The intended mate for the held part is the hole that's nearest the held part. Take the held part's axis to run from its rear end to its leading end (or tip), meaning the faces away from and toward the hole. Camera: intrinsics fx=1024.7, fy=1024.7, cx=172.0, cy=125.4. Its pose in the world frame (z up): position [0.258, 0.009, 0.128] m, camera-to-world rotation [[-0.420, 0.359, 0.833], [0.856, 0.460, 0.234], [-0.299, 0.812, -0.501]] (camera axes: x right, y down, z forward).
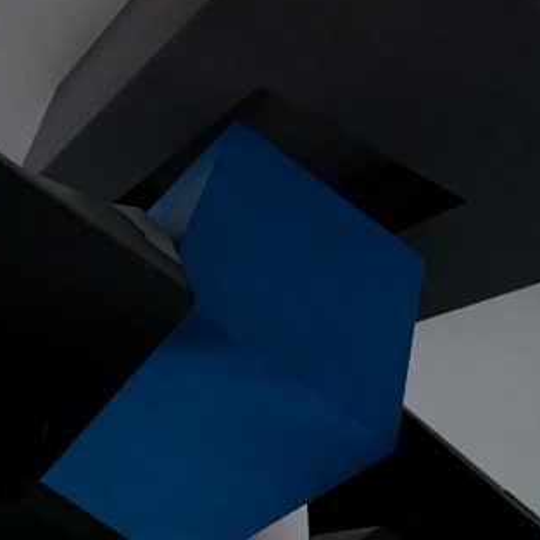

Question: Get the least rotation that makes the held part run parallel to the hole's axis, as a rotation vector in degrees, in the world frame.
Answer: [-10, 19, 0]
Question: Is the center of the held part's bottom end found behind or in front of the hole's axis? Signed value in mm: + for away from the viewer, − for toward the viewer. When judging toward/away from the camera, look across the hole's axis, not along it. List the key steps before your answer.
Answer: Leading end at (200, 305), hole at (246, 216)
Gap along the axis ≈ 19.8 mm
Pushed straight in, it lands at (229, 216)
Its miss has a component of 4.6 px away from the viewer
Scale that way ≈ 2.27 px/mm
Offset = 4.6 / 2.27 = 2.0 mm
Answer: 2.0
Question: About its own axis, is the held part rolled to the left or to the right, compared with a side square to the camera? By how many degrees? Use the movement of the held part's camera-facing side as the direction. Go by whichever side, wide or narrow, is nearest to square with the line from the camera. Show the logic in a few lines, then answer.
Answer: Across its leading end, its midline runs from (115, 245) to (283, 365)
Square to the camera, that would run from (102, 266) to (300, 346)
So it's rolled about 19° to the right
Answer: 19° right
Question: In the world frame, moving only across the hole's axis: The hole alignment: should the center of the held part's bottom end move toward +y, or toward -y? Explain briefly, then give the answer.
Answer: Move to the right ≈ 3.3 mm, along [-0.37, 0.93, 0.00]
Move away from the viewer ≈ -2.0 mm, along [0.93, 0.37, 0.00]
y: 3.3 × 0.93 + -2.0 × 0.37 = 2.3 mm
Answer: +y
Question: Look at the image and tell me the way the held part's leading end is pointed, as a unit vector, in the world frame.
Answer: [0.33, 0.18, -0.93]
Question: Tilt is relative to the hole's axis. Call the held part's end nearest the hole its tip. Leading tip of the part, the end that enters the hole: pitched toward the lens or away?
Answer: Away
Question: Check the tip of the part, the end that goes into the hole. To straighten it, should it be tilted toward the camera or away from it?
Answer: Toward the camera
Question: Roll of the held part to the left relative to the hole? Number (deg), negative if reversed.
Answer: 0
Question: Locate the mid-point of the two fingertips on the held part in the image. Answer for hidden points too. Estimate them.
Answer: (244, 306)
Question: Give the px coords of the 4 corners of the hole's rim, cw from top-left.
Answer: (81, 228), (260, 85), (467, 201), (236, 305)
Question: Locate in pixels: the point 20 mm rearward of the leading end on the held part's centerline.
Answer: (169, 386)
